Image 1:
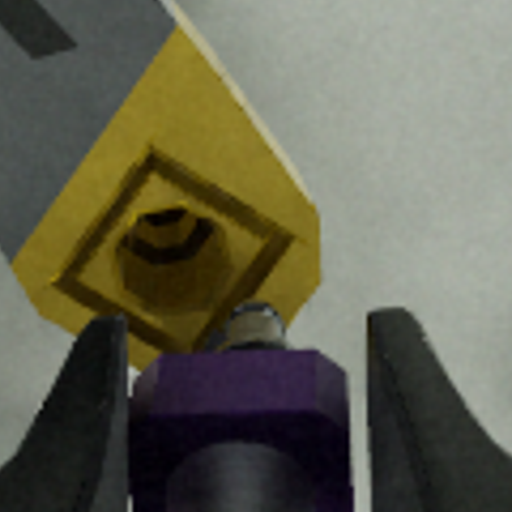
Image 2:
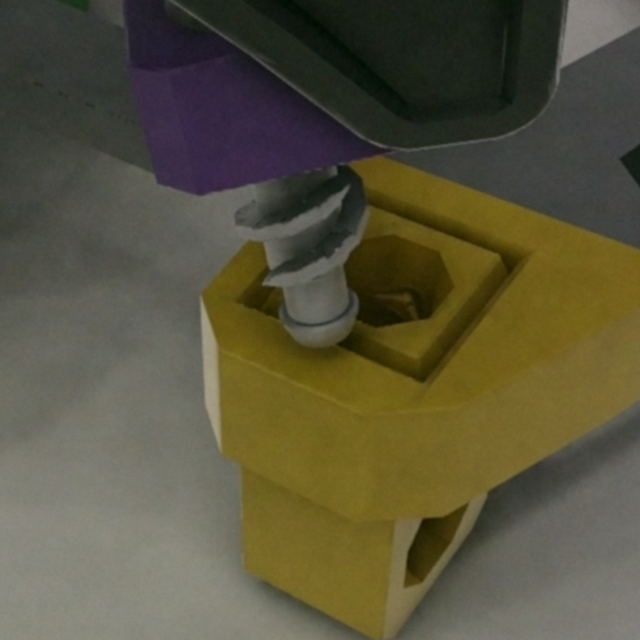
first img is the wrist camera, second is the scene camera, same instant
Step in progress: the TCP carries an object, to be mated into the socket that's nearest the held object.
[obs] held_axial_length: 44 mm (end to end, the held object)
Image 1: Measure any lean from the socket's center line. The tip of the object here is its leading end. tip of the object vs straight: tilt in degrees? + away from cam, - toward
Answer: -7°
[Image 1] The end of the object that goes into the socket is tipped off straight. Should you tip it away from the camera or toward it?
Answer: away
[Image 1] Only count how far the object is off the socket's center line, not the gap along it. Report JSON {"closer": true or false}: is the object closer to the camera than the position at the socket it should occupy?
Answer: {"closer": false}
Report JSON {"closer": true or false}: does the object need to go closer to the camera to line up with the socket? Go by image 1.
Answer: {"closer": true}
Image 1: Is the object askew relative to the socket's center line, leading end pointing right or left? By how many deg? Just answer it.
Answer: Right, 10°
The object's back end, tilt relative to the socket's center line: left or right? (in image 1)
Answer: Left
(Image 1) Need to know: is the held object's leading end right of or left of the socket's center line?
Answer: Right
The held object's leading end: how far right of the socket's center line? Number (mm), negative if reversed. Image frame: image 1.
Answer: +7.8
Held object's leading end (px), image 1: [254, 317]
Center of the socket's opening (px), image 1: [170, 261]
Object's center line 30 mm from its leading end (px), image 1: [242, 475]
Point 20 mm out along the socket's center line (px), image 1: [181, 329]
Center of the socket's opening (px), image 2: [384, 273]
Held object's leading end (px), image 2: [322, 331]
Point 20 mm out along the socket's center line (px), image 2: [398, 102]
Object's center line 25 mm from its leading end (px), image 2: [277, 88]
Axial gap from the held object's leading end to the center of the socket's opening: 2.2 mm
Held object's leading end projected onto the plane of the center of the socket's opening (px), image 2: [322, 347]
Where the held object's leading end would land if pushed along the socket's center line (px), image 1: [252, 310]
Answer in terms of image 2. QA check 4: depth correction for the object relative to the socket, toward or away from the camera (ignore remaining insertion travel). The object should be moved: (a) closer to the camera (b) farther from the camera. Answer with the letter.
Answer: b
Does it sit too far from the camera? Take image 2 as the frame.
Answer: No.
